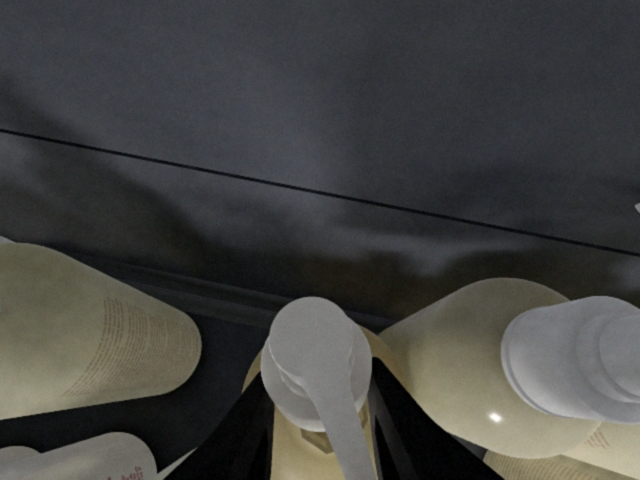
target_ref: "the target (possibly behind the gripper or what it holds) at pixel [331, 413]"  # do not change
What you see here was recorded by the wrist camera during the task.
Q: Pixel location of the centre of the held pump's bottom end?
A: x=319, y=377

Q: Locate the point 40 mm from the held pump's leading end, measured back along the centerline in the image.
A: x=310, y=334

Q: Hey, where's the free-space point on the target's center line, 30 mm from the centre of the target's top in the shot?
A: x=338, y=424

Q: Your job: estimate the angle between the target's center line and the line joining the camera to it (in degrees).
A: 6 degrees

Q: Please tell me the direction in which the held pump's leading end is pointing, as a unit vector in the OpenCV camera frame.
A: [0.05, 0.53, 0.85]

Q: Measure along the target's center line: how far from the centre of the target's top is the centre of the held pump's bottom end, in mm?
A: Unclear when looking along the axis: roughly 8 to 23 mm. A side view would settle it.

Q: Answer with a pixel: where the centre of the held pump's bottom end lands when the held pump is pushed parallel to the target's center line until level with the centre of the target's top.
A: x=318, y=376

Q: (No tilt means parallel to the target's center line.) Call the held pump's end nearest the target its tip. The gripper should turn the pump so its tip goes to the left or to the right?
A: So the tip goes to the left.

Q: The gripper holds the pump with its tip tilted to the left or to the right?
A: The tip is tilted to the right.

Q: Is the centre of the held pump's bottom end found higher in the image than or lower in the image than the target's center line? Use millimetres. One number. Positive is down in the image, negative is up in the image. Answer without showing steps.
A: -11.3

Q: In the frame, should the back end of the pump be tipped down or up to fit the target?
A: down

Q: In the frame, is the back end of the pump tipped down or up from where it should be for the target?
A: up
